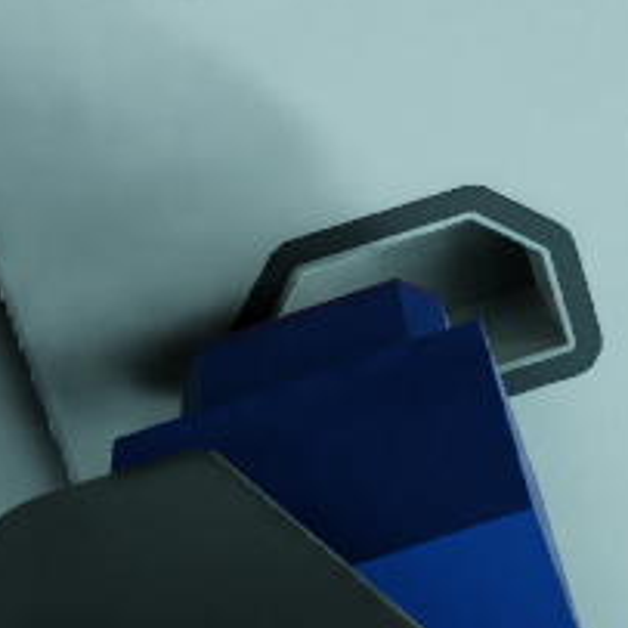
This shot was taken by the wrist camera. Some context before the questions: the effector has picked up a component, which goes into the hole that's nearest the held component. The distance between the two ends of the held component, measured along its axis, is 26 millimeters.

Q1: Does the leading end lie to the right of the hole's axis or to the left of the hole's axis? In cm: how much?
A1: left, 0.60 cm
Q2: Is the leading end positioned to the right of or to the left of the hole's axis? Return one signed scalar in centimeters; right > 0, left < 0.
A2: -0.60
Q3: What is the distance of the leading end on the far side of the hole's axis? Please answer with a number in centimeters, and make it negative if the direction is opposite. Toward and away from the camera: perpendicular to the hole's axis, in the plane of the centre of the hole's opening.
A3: 0.01
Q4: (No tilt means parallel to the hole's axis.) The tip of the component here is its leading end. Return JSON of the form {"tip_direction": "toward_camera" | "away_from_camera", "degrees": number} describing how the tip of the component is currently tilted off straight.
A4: {"tip_direction": "toward_camera", "degrees": 11}
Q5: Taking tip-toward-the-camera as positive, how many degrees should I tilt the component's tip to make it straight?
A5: -11 degrees
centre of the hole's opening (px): x=408, y=318
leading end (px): x=320, y=362
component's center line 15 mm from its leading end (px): x=336, y=519
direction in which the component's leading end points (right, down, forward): [-0.09, -0.40, 0.91]
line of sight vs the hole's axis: 21°
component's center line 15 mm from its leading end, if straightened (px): x=330, y=471
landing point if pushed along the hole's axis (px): x=317, y=335
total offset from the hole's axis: 0.60 cm
